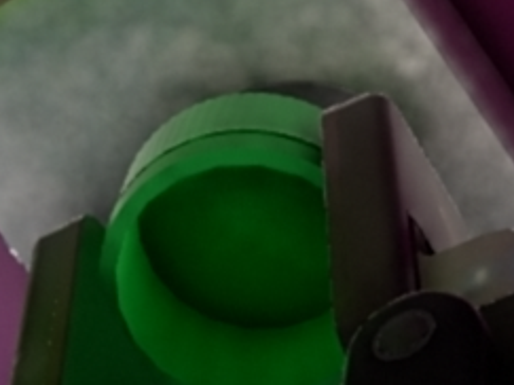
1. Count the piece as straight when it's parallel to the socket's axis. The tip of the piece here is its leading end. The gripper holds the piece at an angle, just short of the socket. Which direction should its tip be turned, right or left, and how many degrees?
Right, 3 degrees
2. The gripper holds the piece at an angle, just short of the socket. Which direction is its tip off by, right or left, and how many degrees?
Left, 3 degrees
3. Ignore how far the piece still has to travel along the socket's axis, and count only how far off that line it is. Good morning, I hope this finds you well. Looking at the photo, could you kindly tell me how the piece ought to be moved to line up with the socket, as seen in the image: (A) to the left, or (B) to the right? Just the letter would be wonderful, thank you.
B
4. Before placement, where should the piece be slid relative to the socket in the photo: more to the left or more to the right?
It should be slid more to the right.
